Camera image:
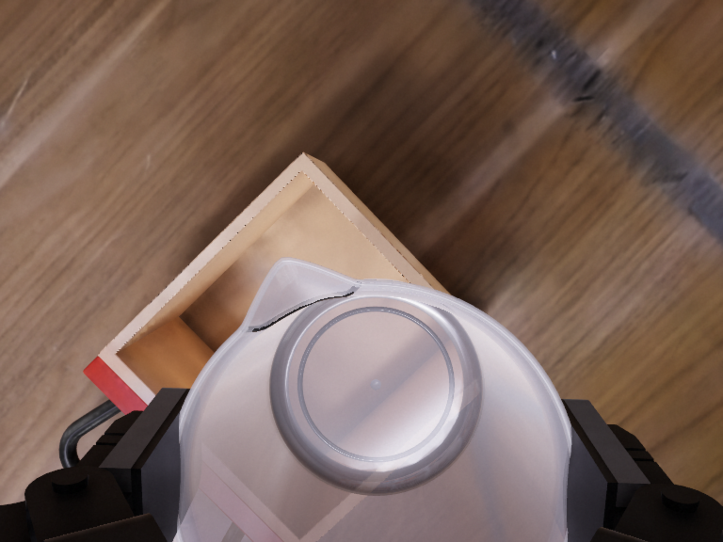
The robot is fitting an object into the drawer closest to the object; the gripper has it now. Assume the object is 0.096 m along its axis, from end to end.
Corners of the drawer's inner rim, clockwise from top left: [113, 353], [301, 169], [490, 366], [299, 540]
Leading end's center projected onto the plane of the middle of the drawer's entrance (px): [377, 351]
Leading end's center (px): [375, 384]
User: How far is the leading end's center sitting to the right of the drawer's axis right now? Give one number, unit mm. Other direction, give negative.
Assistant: 29.5
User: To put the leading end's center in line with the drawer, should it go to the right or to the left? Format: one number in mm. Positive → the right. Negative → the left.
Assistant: -29.5
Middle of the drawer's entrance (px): [300, 360]
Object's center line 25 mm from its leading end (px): [375, 401]
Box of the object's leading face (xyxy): [281, 289, 471, 477]
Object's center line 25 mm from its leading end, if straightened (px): [374, 407]
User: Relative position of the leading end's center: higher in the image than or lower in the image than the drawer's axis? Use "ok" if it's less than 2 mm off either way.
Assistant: Higher
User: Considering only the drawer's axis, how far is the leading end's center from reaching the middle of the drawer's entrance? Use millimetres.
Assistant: Can't tell exactly when looking along the axis: about 31 to 60 mm. A look from the side would settle it.
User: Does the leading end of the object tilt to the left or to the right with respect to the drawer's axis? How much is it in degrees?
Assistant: 0 degrees
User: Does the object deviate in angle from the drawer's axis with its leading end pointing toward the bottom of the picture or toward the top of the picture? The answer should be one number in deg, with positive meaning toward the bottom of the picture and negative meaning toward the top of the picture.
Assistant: 4
